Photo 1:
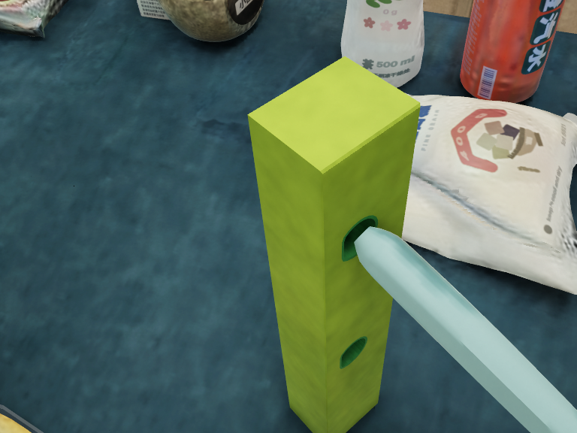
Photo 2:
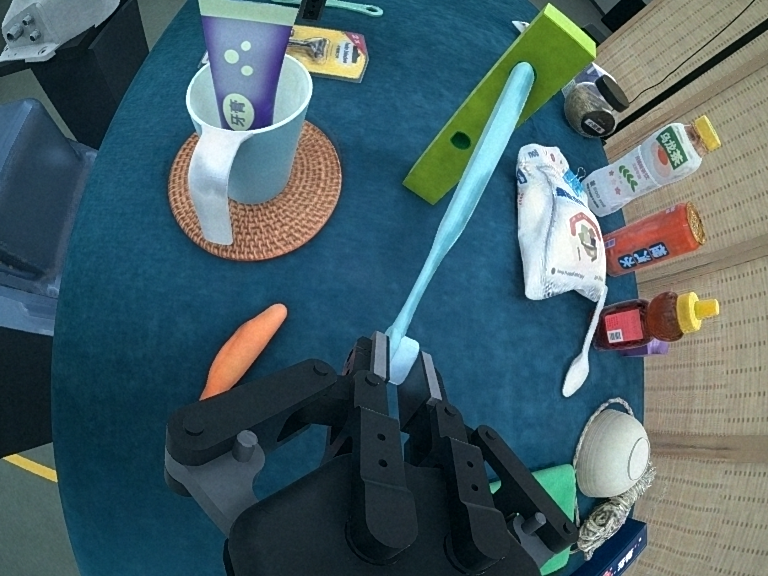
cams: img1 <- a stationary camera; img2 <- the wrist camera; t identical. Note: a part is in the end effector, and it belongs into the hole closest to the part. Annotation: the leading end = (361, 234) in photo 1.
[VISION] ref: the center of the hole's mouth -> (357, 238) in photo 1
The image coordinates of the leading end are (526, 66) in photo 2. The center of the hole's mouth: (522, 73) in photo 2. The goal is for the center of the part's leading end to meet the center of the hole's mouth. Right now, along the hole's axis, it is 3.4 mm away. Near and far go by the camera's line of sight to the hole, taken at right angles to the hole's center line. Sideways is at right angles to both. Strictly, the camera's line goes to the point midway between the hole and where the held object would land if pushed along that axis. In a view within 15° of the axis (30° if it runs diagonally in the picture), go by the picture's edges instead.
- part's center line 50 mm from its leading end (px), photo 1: (488, 358)
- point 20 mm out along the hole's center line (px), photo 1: (406, 278)
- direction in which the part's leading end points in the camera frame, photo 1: [-0.70, -0.70, 0.14]
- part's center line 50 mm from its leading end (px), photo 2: (497, 129)
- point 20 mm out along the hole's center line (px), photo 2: (516, 87)
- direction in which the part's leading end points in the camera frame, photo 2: [0.45, -0.89, -0.05]
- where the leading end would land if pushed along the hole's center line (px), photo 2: (527, 64)
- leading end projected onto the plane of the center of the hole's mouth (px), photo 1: (353, 227)
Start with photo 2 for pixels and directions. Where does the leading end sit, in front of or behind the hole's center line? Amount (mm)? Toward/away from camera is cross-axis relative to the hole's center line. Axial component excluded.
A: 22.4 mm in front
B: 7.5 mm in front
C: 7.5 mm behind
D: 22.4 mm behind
B
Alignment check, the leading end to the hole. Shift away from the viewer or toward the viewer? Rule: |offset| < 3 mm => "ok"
away
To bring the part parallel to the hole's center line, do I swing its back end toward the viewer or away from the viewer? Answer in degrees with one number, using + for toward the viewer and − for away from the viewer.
23
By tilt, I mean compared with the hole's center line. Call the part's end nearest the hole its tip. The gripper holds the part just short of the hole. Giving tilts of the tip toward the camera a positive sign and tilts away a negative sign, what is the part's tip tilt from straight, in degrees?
+23°
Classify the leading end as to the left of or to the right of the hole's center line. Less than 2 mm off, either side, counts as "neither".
neither
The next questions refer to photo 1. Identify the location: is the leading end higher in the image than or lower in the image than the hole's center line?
higher
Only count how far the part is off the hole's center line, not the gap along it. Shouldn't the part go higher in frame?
No
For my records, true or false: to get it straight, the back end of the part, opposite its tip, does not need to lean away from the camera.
True
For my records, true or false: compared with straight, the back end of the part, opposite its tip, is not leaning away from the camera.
False
